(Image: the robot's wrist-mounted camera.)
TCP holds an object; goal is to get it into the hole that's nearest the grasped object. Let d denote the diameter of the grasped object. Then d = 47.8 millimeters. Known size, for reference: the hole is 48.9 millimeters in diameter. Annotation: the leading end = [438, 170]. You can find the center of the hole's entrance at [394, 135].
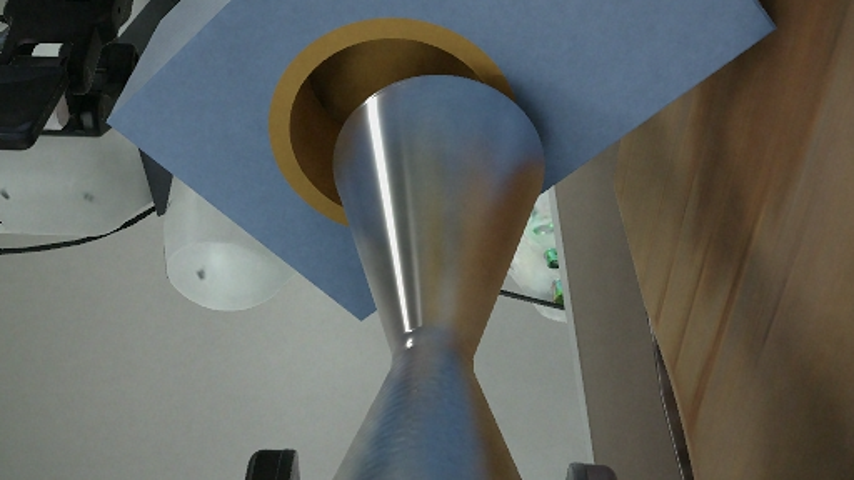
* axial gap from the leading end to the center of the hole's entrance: 11 mm
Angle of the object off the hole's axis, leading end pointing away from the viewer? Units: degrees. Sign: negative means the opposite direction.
1
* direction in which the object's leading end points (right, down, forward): [0.03, -0.59, 0.81]
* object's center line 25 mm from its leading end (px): [436, 234]
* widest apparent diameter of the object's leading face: 211 px
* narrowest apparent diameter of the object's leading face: 179 px
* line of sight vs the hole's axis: 31°
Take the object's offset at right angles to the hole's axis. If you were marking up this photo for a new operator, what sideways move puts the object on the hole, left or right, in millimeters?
Left, 10 mm
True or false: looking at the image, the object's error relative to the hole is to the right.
True
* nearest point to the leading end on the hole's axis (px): [393, 159]
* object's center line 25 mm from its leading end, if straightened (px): [439, 236]
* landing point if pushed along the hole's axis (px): [438, 145]
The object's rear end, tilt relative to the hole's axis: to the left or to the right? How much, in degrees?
1° left
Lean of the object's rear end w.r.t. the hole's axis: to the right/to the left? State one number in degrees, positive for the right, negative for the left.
-1
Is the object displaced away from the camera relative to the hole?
Yes
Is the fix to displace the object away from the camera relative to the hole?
No
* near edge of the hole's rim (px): [394, 38]
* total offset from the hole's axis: 11 mm
